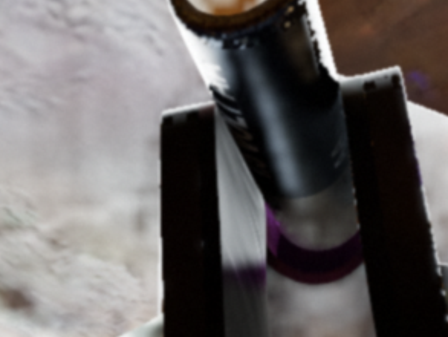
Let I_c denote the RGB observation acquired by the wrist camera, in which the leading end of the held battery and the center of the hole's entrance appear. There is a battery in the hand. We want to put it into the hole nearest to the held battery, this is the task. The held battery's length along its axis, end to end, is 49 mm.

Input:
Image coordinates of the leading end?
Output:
(323, 209)
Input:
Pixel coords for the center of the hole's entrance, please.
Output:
(314, 219)
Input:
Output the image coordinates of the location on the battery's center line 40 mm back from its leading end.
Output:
(269, 36)
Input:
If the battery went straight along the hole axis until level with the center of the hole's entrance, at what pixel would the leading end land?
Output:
(323, 212)
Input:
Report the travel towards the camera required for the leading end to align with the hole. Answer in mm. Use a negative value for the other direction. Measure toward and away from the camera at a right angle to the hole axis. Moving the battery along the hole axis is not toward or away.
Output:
0.8
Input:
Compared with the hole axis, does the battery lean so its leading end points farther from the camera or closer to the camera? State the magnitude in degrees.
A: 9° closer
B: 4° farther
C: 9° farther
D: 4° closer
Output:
A
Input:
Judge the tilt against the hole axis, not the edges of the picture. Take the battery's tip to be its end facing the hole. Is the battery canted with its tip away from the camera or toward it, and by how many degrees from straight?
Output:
Tip toward the camera, 9°
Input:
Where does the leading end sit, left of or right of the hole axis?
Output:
right
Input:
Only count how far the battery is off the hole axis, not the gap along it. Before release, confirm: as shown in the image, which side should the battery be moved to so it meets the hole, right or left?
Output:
Left
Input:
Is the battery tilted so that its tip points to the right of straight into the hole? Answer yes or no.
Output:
yes
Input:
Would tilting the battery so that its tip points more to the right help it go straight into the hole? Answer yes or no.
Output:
no
